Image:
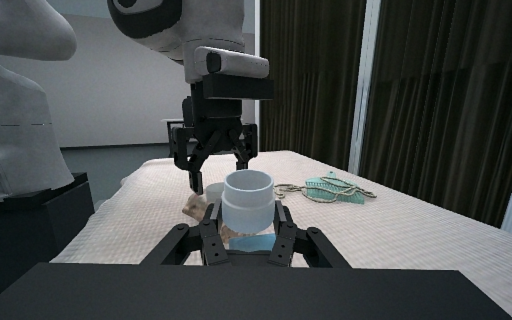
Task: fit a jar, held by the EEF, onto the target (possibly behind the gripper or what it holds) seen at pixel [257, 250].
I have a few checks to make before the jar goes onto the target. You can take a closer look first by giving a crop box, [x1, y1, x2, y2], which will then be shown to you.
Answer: [180, 160, 340, 320]
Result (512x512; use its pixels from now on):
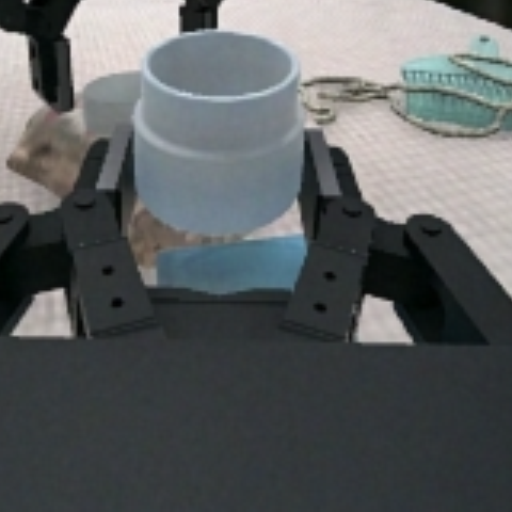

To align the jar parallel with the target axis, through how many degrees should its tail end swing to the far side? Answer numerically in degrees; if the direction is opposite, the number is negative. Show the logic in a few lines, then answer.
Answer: If it were straight, the jar would be seen about 61° from end-on
It's seen about 54° from end-on
Its tail end leans 61 - 54 = 7° to the near side, so its bottom points to the far side
Answer: 7

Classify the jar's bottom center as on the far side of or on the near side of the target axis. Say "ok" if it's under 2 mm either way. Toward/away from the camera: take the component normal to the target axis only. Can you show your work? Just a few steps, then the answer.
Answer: Bottom at [218, 181], target at [247, 288]
Gap along the axis ≈ 28.4 mm
Pushed straight on, it lands at [219, 263]
Its miss has a component of 25.8 px to the far side
Scale that way ≈ 2.08 px/mm
Offset = 25.8 / 2.08 = 12.4 mm
Answer: Far side

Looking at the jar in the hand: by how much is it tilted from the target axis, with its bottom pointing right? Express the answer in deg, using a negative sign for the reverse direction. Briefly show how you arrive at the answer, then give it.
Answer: Bottom at [218, 181]
30 mm back along its center line: [220, 94]
If it were straight, that would be at [216, 88]
The difference has a component of 3.3 px right
At about 3.42 px/mm, that's 3.3 / 3.42 = 1.0 mm
Its tail end leans asin(1.0 / 30) = 2° that way, so its bottom points left
Answer: -2

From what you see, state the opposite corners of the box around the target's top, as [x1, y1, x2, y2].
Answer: [156, 232, 357, 363]

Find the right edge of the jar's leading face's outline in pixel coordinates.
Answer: [299, 182]

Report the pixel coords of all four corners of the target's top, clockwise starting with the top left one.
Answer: [156, 250], [305, 232], [357, 334], [169, 363]

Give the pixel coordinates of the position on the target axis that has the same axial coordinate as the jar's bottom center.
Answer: [246, 202]

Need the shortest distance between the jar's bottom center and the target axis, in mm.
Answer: 14.9 mm
